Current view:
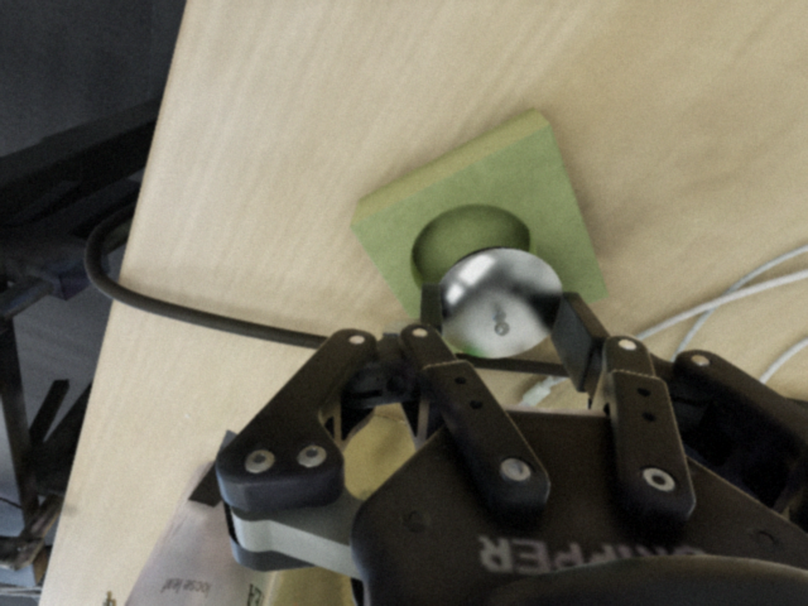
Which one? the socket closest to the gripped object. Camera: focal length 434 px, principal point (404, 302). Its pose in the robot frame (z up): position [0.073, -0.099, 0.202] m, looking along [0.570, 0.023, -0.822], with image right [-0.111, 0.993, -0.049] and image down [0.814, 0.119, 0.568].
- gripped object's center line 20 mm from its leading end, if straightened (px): (501, 327)
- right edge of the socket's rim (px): (536, 250)
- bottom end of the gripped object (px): (494, 297)
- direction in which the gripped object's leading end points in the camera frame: [0.05, -0.53, 0.85]
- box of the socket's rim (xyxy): [410, 204, 536, 313]
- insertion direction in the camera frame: [0.05, -0.57, 0.82]
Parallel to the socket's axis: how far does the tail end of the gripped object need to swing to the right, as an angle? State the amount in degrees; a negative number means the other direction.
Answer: -0.8
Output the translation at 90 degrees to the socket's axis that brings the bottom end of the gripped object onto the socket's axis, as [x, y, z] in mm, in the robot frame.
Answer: [-3.4, -8.1, 0.0]
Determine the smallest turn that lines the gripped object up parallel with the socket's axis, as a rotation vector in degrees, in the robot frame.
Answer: [0, 2, 0]
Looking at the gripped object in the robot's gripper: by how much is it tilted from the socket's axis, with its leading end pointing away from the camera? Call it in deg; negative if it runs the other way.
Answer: 2.3
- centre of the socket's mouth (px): (472, 263)
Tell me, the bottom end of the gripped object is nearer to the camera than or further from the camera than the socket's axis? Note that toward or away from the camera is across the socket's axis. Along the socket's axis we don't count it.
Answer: further
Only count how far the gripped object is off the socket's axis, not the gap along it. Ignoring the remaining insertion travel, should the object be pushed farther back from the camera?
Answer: No.
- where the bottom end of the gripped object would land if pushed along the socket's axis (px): (488, 272)
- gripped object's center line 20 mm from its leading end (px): (501, 325)
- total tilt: 2.4°
